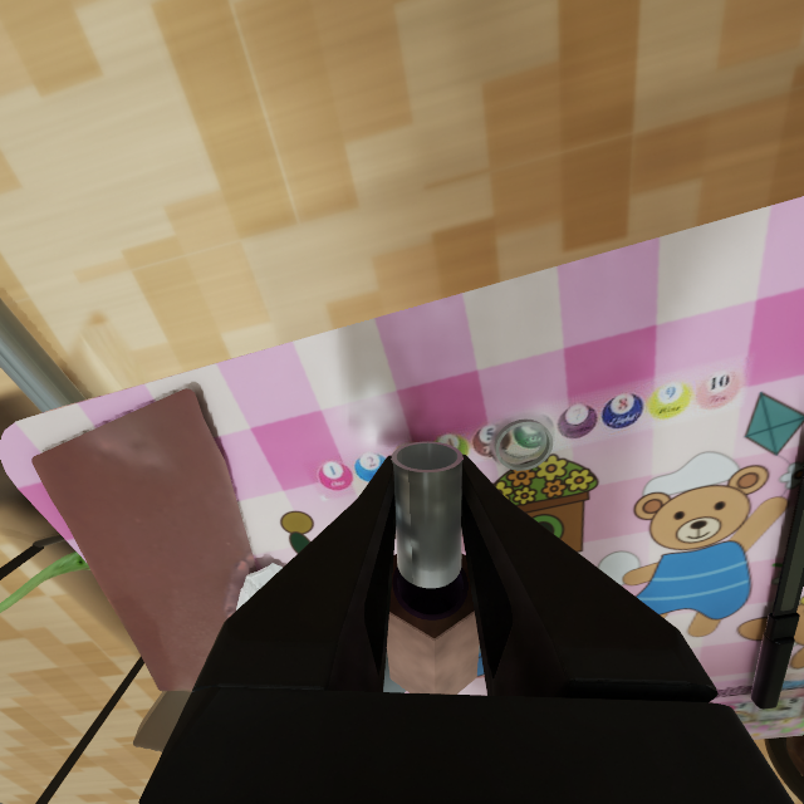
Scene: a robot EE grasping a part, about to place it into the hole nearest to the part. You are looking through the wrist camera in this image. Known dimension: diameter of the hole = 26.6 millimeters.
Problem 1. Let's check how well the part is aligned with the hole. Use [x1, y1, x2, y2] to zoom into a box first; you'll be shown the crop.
[320, 450, 550, 680]
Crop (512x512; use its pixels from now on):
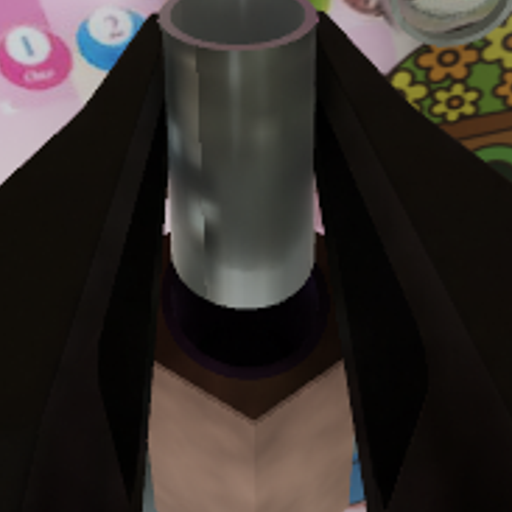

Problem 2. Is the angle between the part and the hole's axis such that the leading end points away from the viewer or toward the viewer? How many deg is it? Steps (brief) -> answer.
If it were straight, the part would be seen about 39° from end-on
It's seen about 47° from end-on
Its back end leans 47 - 39 = 8° away from the viewer, so its leading end points toward the viewer
Answer: 8° toward

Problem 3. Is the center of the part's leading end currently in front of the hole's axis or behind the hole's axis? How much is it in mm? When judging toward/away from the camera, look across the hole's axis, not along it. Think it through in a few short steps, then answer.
Leading end at (242, 247), hole at (243, 290)
Gap along the axis ≈ 6.9 mm
Pushed straight in, it lands at (242, 273)
Its miss has a component of 17.3 px away from the viewer
Scale that way ≈ 5.01 px/mm
Offset = 17.3 / 5.01 = 3.5 mm
Answer: 3.5 mm behind
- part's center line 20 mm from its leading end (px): (240, 153)
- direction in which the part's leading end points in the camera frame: [0.04, 0.97, 0.26]
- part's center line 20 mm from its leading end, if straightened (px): (240, 163)
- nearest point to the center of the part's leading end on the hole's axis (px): (243, 264)
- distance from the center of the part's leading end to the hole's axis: 3.5 mm
